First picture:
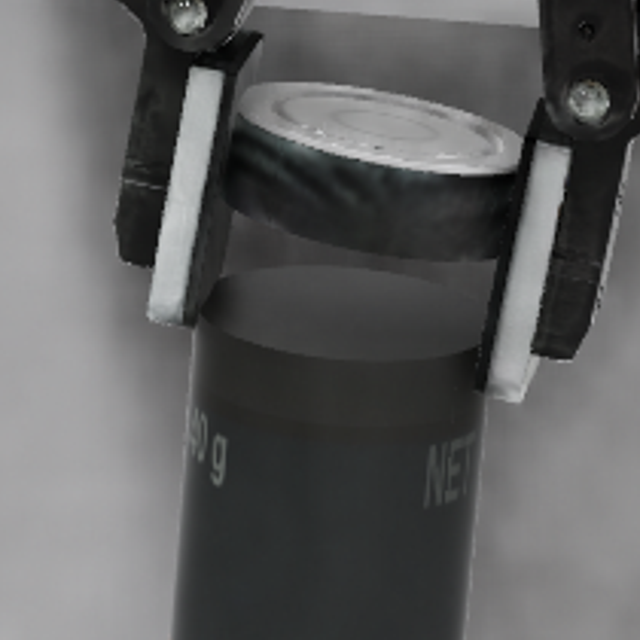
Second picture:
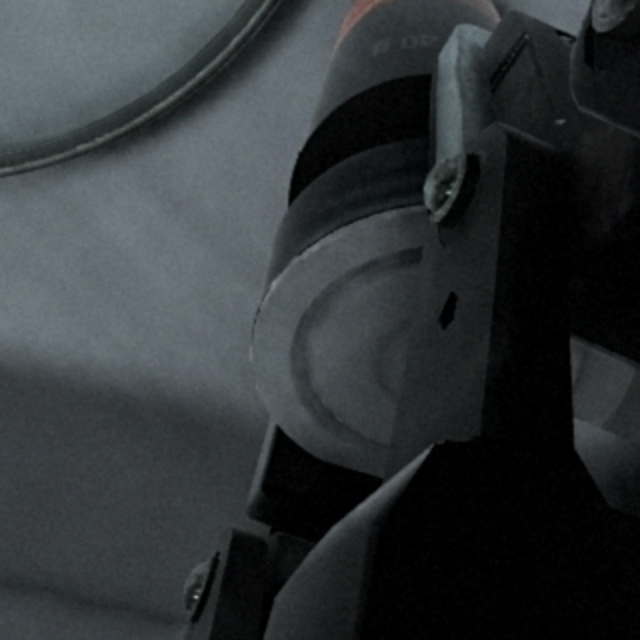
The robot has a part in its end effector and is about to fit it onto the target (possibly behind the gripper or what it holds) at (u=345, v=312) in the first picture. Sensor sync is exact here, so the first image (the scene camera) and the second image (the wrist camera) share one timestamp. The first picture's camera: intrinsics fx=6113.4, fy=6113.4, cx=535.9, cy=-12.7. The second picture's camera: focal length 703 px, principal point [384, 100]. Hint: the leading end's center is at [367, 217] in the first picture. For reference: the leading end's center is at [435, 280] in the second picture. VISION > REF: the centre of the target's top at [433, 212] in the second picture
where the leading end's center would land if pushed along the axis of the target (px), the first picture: [358, 312]
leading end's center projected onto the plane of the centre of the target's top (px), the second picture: [431, 223]
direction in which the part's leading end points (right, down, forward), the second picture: [0.00, -0.46, 0.89]
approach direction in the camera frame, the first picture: [-0.09, 0.96, 0.26]

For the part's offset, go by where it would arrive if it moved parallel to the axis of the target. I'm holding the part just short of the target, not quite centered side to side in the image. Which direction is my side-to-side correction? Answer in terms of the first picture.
Leftward.

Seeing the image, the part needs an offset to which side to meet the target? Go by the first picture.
The left

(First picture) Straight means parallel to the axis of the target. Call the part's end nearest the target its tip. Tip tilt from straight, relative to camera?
4° toward the camera.

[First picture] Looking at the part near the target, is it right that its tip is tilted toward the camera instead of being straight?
Yes
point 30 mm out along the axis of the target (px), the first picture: [364, 96]

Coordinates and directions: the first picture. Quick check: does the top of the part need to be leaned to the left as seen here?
Yes.

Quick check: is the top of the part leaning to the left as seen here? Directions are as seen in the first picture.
No.
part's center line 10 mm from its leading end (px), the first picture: [381, 145]
